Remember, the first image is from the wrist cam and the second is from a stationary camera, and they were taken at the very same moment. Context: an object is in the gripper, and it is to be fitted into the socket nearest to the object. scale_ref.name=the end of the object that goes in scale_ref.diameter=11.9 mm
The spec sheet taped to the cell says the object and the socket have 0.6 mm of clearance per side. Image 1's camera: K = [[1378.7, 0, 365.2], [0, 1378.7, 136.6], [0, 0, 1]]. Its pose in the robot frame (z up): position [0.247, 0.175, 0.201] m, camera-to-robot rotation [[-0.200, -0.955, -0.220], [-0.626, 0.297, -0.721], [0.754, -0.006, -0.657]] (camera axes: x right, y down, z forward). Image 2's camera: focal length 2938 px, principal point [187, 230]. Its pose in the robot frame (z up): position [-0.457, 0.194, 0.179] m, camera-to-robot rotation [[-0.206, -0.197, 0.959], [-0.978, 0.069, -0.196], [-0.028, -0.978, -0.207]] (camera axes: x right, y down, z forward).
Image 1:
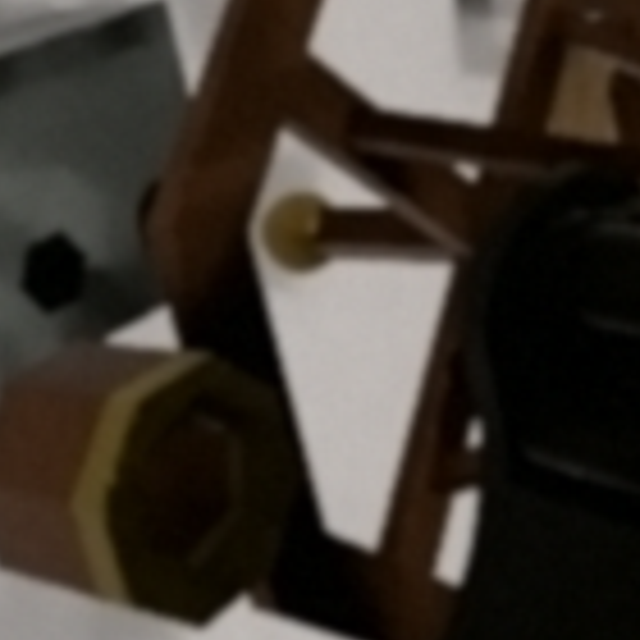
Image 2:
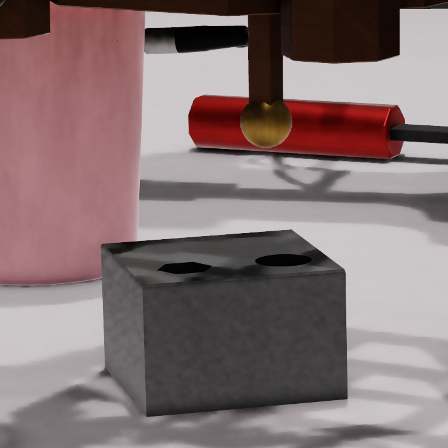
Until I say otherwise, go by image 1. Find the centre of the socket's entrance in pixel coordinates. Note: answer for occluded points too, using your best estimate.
[168, 215]
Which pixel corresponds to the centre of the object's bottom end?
[272, 231]
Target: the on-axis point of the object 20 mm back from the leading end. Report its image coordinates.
[377, 234]
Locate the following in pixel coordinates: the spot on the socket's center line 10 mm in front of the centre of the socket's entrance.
[210, 217]
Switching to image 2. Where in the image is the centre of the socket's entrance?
[283, 260]
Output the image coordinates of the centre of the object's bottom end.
[266, 147]
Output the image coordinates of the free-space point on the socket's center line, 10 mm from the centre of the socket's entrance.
[282, 218]
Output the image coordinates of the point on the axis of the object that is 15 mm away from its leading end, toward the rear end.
[265, 83]
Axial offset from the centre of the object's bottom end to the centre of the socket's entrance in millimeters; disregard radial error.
26.9 mm
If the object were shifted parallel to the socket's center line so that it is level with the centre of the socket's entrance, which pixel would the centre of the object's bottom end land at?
[268, 261]
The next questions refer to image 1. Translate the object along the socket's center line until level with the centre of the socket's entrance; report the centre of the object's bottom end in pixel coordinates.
[153, 224]
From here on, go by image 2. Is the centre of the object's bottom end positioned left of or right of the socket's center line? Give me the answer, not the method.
Left
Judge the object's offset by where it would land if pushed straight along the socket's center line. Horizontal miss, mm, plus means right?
-3.4 mm
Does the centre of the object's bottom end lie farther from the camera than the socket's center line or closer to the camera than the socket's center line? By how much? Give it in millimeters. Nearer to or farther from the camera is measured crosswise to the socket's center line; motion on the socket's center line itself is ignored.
1.1 mm closer
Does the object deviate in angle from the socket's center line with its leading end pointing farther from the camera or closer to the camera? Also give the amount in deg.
1° closer
